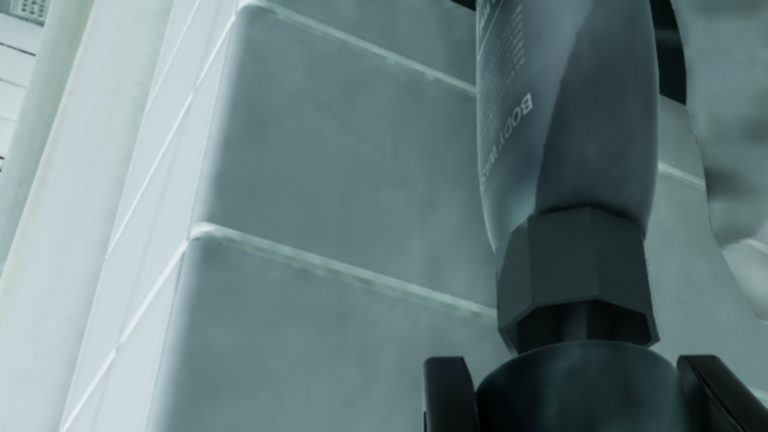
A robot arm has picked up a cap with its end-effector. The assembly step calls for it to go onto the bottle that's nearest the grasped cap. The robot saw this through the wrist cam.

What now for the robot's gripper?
Swing the cap's rear end 3 degrees left, pivoting on its leading end. Shift the cap 1.9 mm right and 10.1 mm to the far side. Then slide it straight on.
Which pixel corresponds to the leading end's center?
[574, 385]
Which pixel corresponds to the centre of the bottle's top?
[580, 336]
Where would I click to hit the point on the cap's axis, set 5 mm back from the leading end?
[578, 411]
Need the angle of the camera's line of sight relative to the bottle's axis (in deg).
62 degrees
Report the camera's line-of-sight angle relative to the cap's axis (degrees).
65 degrees
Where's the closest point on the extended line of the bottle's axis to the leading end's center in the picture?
[586, 407]
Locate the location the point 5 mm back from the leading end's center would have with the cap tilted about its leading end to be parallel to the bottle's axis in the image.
[576, 411]
